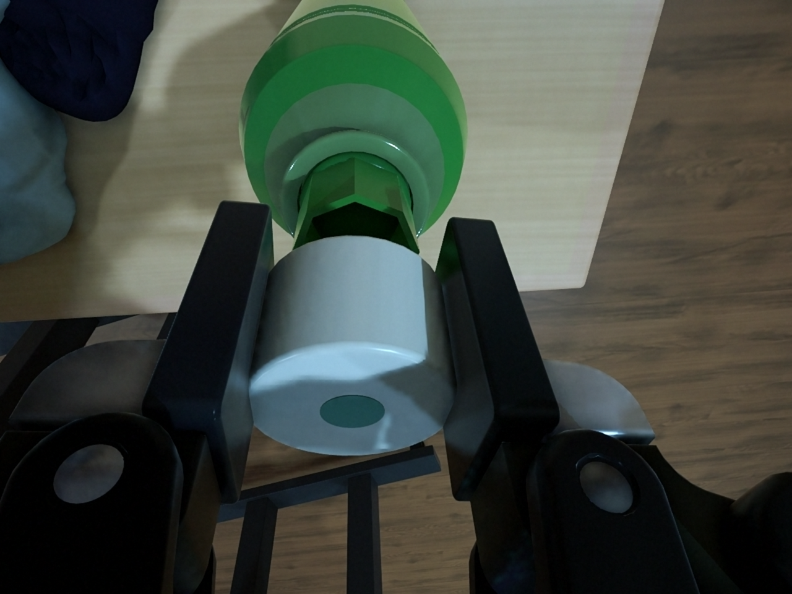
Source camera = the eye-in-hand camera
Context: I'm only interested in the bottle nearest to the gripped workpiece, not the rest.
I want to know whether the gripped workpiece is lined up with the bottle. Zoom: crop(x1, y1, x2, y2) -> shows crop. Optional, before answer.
crop(130, 150, 460, 480)
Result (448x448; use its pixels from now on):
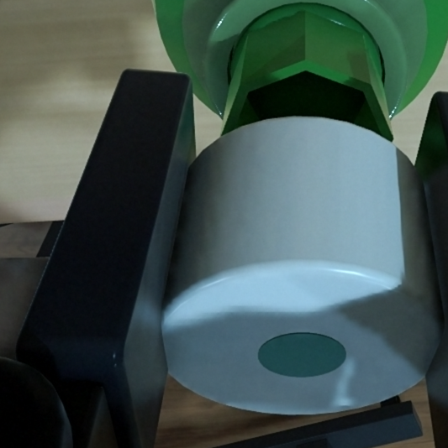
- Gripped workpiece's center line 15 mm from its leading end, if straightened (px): (304, 294)
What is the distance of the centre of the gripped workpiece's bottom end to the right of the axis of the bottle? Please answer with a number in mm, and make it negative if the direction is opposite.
-0.3
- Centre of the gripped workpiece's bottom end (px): (304, 205)
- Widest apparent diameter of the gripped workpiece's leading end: 244 px
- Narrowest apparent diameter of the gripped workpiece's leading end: 163 px
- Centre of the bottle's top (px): (307, 139)
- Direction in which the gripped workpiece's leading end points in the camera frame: [-0.05, -0.74, 0.67]
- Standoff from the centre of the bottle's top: 15.2 mm
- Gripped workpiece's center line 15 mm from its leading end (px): (303, 308)
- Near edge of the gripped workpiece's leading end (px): (304, 112)
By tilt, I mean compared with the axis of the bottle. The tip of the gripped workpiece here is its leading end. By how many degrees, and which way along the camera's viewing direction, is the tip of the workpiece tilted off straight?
9° toward the camera
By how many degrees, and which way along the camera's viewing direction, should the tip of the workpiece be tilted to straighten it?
9° away from the camera
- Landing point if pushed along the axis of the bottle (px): (304, 139)
